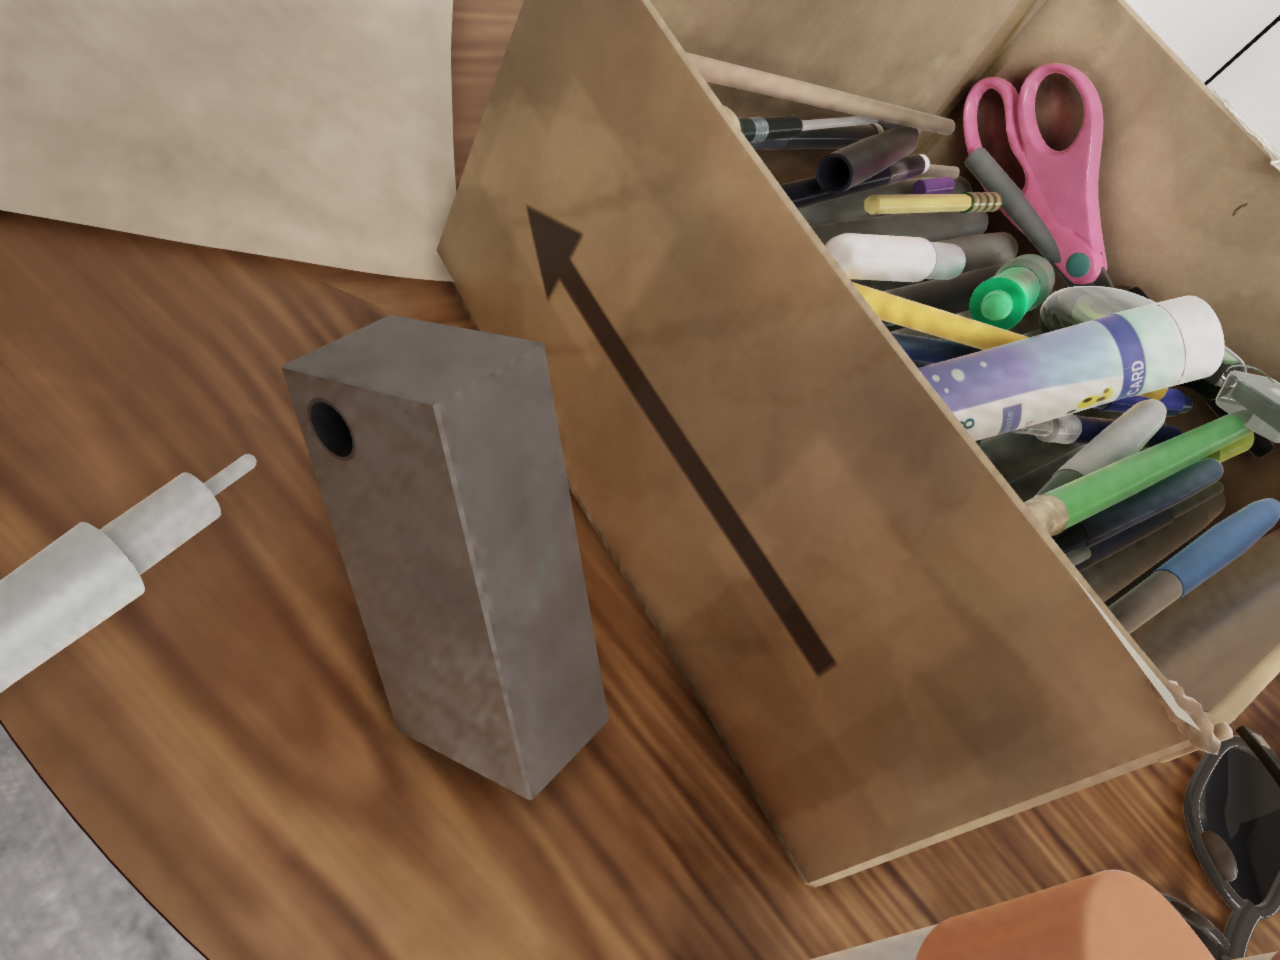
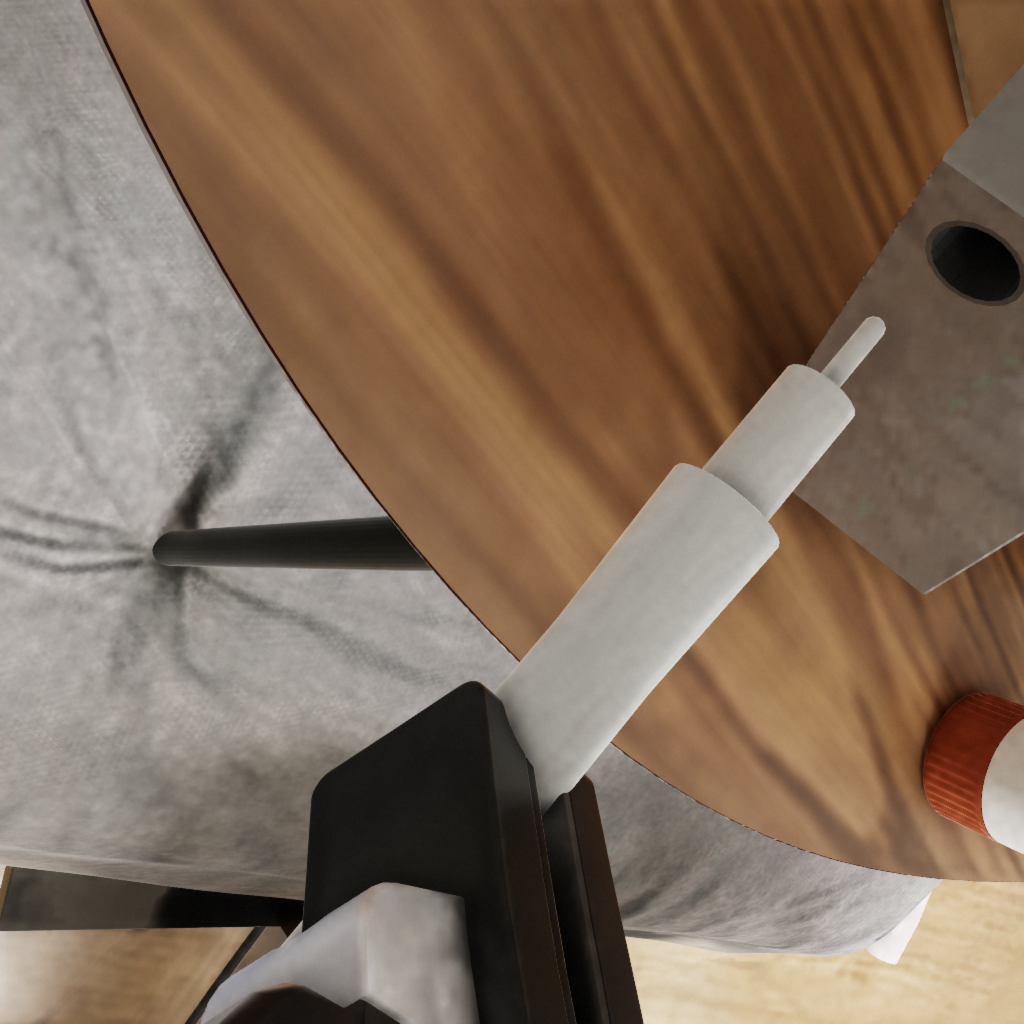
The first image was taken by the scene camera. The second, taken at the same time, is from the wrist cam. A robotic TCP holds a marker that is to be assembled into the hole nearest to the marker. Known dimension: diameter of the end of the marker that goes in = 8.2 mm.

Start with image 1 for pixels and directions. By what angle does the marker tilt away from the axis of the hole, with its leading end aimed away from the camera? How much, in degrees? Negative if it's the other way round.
-3

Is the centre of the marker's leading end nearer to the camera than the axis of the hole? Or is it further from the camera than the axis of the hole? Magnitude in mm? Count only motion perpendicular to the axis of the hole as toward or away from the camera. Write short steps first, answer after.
Image 1: leading end at (254, 457), hole at (331, 429)
Image 2: leading end at (880, 319), hole at (974, 264)
Let g be the gap along the axis, d the offset away from image 1's camera, and s the offset downward in image 1
s ≈ -1.9 mm
In image 1 it looks 12.2 mm out along the axis: 0.87 g + 0.49 d = 12.2
In image 2 it looks -3.7 mm across the axis (right is positive): -0.89 d + 0.45 s = -3.7
Solving: g = 12.2 mm, d = 3.2 mm
Answer: Further, 3.2 mm

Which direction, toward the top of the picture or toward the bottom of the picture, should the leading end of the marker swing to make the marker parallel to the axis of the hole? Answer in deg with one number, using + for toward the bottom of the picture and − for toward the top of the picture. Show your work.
Leading end at (254, 457)
30 mm back along its center line: (81, 579)
If it were straight, that would be at (67, 556)
The difference has a component of 27.0 px toward the bottom of the picture
At about 7.51 px/mm, that's 27.0 / 7.51 = 3.6 mm
Its rear end leans asin(3.6 / 30) = 7° that way, so its leading end points toward the top of the picture
Answer: +7
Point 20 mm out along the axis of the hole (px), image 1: (224, 487)
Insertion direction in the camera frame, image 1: [0.58, -0.46, 0.67]
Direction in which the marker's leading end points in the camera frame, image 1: [0.55, -0.57, 0.60]
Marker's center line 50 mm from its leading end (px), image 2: (565, 699)
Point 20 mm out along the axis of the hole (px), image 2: (864, 395)
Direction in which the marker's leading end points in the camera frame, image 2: [0.65, -0.75, 0.13]
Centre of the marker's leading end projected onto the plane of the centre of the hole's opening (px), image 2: (946, 242)
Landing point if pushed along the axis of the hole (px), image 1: (316, 424)
